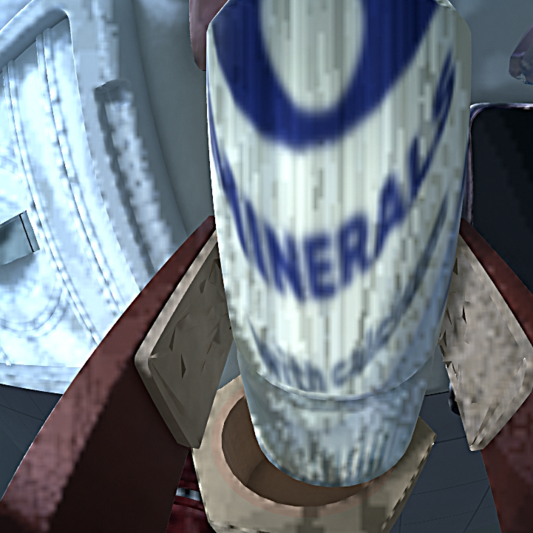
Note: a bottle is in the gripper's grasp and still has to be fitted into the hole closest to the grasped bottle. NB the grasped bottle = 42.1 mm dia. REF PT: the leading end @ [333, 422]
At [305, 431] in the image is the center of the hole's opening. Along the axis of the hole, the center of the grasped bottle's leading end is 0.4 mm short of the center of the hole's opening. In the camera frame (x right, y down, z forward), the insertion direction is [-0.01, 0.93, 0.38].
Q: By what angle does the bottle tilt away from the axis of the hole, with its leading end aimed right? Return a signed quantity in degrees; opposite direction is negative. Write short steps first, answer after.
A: Leading end at [333, 422]
50 mm back along its center line: [337, 251]
If it were straight, that would be at [340, 250]
The difference has a component of 3.0 px left
At about 5.38 px/mm, that's 3.0 / 5.38 = 0.6 mm
Its tail end leans asin(0.6 / 50) = 1° that way, so its leading end points right
Answer: 1

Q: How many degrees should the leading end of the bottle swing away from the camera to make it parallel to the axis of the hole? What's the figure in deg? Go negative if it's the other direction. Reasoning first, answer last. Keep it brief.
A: If it were straight, the bottle would be seen about 38° from end-on
It's seen about 37° from end-on
Its tail end leans 38 - 37 = 1° closer to the camera, so its leading end points farther from the camera
Answer: -1

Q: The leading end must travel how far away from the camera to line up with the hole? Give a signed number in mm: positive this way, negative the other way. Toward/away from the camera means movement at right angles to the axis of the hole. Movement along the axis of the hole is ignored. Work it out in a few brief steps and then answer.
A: Leading end at [333, 422], hole at [305, 431]
Gap along the axis ≈ 0.4 mm
Pushed straight in, it lands at [333, 423]
Its miss has a component of 8.2 px farther from the camera
Scale that way ≈ 2.86 px/mm
Offset = 8.2 / 2.86 = 2.9 mm
Answer: -2.9

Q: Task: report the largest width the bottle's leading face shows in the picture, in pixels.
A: 153

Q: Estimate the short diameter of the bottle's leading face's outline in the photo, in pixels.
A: 118

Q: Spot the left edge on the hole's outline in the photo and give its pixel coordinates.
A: [222, 426]

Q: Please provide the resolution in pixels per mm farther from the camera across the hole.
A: 2.9

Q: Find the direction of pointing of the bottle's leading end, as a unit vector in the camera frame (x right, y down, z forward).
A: [0.00, 0.92, 0.39]
